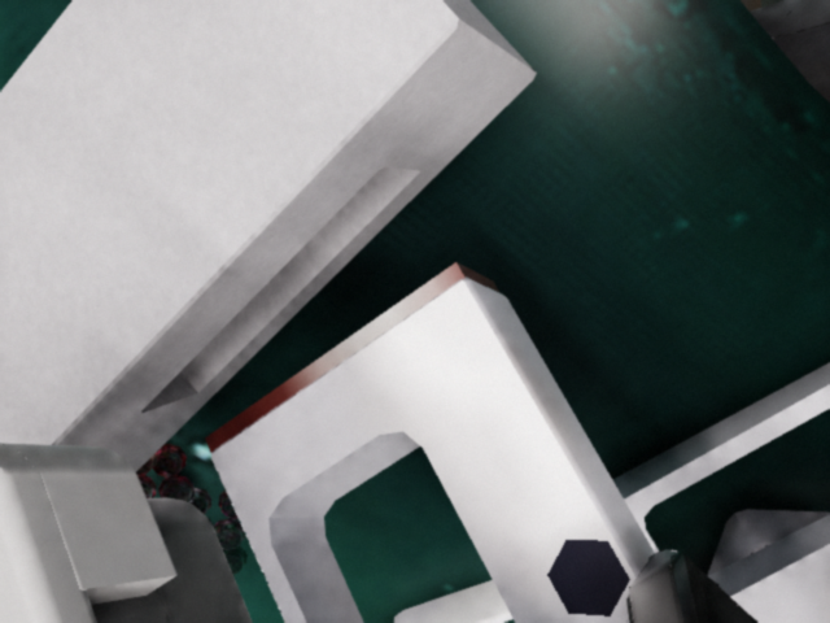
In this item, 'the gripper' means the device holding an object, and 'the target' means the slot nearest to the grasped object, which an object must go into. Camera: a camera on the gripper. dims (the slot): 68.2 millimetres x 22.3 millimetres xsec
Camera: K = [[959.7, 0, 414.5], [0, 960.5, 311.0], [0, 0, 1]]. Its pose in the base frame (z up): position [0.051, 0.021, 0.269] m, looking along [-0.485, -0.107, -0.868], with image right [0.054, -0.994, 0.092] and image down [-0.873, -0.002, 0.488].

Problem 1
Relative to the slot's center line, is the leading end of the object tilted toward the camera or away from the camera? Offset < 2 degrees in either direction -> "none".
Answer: Away
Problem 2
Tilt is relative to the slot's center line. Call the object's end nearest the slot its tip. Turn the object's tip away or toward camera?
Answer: toward
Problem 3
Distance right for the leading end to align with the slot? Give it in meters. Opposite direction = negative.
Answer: -0.002
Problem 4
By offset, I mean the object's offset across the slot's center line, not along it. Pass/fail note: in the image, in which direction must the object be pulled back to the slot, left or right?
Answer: Left
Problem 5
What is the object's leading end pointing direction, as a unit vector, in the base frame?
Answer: [0.52, 0.40, -0.75]
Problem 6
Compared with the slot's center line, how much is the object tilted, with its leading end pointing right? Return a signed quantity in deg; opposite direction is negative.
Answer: 13.1
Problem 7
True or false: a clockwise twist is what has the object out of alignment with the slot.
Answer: True
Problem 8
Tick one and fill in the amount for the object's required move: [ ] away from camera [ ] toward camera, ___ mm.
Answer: Toward camera, 15 mm
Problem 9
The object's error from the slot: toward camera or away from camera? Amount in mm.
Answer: Away from camera, 15 mm.
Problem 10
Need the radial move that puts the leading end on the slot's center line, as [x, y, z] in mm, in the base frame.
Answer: [8.4, 3.2, 12.5]
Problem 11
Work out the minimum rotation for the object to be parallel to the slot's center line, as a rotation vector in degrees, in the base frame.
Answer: [15, -8, 6]
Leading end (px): x=348, y=359
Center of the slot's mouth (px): x=280, y=292
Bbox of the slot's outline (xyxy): [138, 166, 421, 414]
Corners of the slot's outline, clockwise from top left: x=382, y=166, x=421, y=171, x=198, y=393, x=138, y=414
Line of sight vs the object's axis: 69.8 degrees
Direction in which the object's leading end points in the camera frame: [-0.44, -0.82, 0.36]
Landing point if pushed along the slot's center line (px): x=297, y=299
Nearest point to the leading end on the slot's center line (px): x=334, y=357
